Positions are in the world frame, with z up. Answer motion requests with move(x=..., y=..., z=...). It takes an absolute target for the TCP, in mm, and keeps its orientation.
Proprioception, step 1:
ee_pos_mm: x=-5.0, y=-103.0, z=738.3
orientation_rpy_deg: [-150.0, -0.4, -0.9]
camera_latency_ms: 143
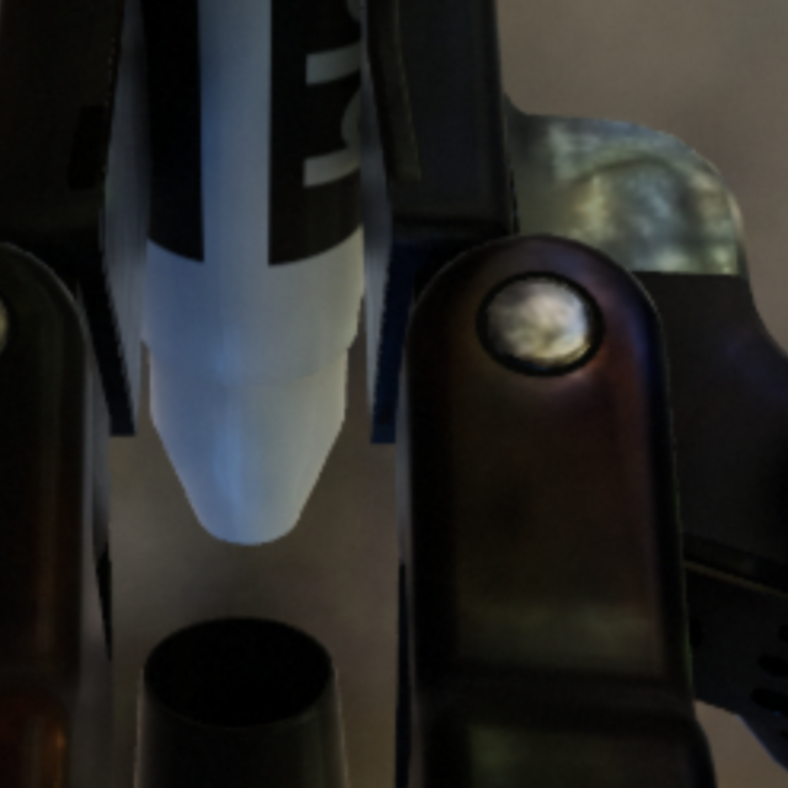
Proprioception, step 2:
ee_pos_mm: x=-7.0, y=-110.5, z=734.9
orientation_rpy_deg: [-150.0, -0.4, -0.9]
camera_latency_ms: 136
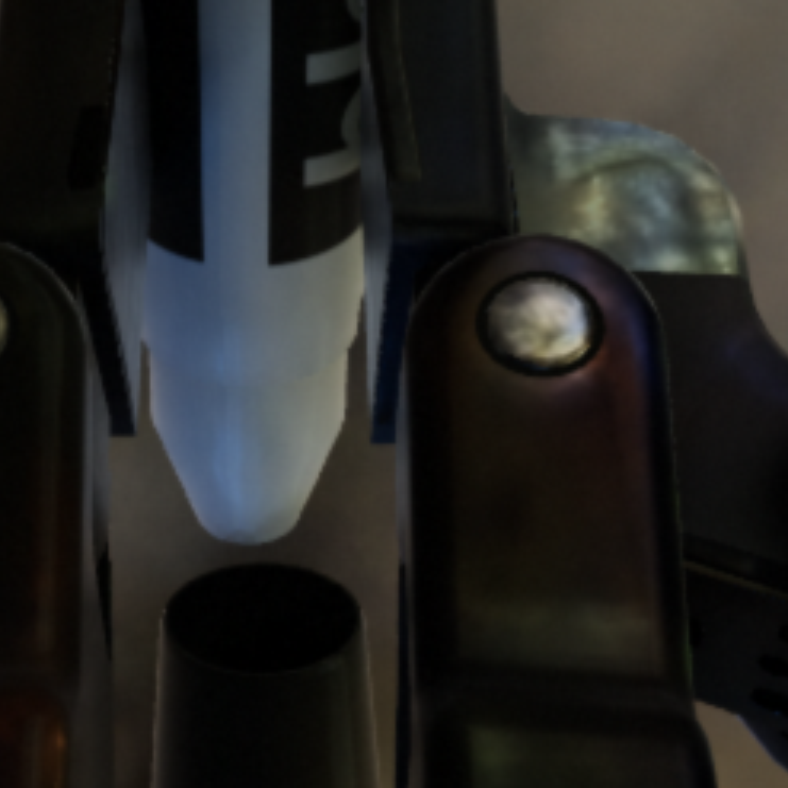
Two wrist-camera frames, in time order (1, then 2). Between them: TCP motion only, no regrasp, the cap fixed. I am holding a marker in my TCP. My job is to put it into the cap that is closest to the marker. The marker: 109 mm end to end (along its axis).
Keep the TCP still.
move(x=-7.0, y=-110.5, z=734.9)
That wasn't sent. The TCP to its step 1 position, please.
move(x=-5.0, y=-103.0, z=738.3)
